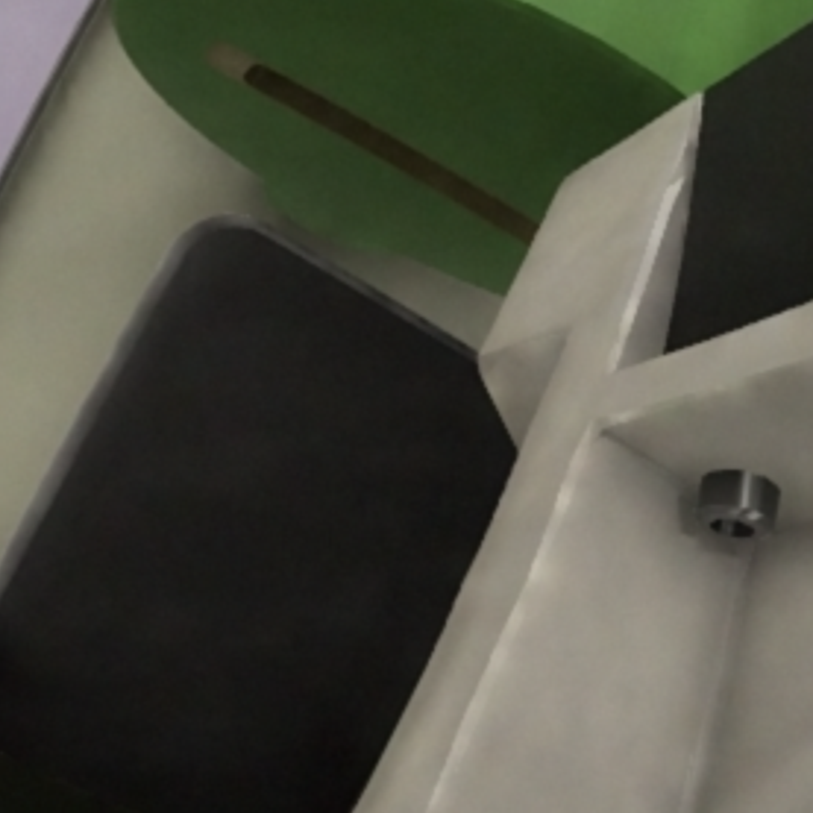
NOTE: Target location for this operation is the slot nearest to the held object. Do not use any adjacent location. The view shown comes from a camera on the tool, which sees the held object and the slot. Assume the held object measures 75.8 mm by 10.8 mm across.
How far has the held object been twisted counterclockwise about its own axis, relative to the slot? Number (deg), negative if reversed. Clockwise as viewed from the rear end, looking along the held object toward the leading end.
0
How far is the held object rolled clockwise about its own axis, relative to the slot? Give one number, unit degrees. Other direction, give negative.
0
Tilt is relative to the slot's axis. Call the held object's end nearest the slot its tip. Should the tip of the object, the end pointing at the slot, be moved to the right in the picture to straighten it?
No
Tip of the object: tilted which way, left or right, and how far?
2° to the right
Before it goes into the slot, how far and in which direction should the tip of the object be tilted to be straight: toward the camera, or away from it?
3° toward the camera
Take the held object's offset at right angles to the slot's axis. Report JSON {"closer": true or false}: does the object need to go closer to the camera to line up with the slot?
{"closer": true}
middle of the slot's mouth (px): x=446, y=182
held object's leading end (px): x=396, y=304
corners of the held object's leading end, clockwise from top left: x=228, y=212, x=242, y=202, x=551, y=392, x=521, y=390
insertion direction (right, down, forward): [0.43, -0.90, 0.08]
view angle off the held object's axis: 77°
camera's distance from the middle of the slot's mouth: 15.3 cm
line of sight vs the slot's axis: 71°
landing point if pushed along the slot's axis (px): x=446, y=191
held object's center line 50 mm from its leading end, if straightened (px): x=268, y=574
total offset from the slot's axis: 4.1 mm
